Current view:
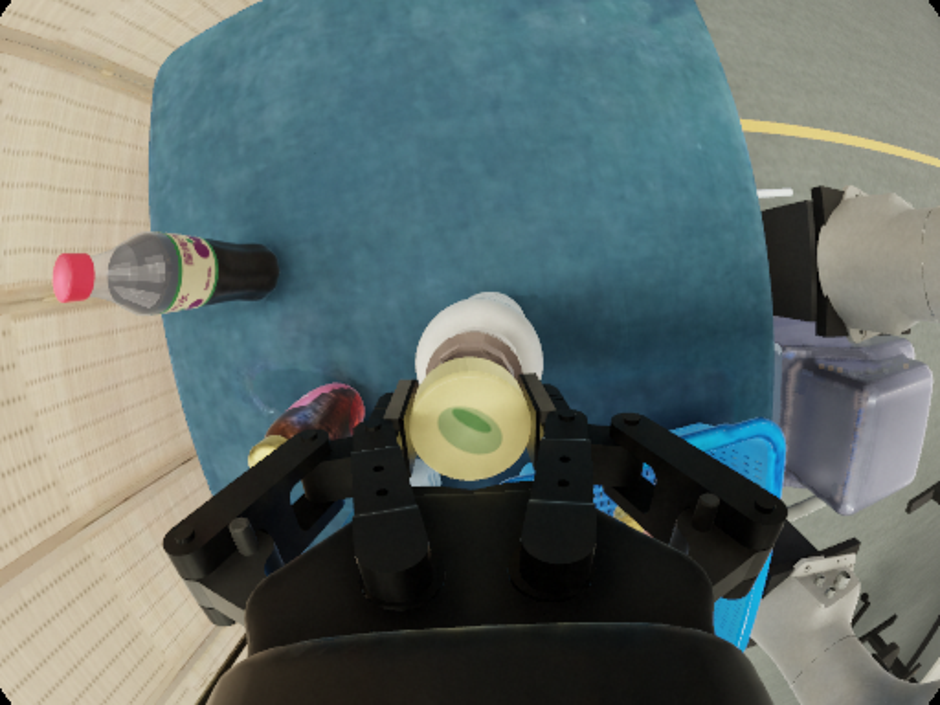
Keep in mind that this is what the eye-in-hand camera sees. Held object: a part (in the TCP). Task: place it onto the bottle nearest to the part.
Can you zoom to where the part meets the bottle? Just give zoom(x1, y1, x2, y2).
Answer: zoom(370, 320, 580, 530)
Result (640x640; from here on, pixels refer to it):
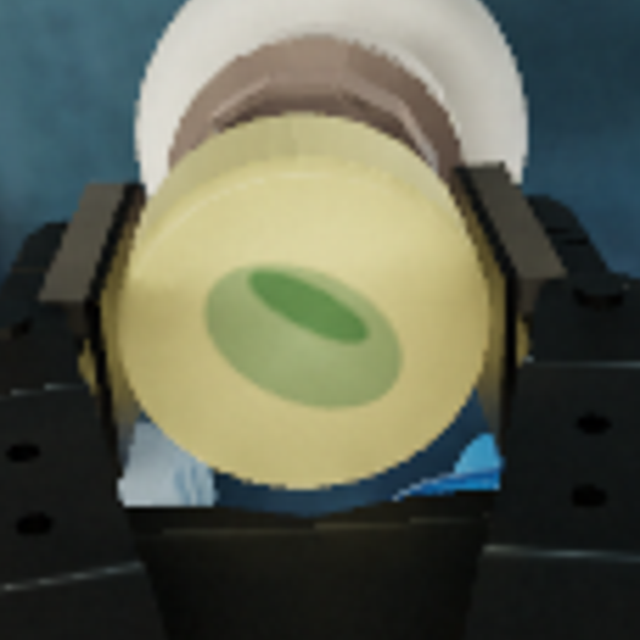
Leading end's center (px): [300, 270]
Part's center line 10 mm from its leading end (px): [302, 306]
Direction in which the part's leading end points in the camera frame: [-0.02, -0.27, 0.96]
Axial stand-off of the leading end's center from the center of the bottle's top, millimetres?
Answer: Unclear at this size: probably 3 to 19 mm. A closer look would help.
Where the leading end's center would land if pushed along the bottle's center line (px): [307, 247]
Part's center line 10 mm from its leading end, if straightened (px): [292, 297]
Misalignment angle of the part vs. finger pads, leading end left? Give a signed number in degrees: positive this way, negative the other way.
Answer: 0
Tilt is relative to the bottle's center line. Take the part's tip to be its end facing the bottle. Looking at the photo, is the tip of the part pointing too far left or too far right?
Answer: It's pointing too far left.
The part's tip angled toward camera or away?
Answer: toward
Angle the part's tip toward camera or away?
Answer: away
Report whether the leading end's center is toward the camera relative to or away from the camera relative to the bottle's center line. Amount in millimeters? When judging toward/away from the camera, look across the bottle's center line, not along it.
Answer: Away, 4 mm
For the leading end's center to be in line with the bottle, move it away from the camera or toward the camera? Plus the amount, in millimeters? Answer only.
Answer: Toward, 4 mm
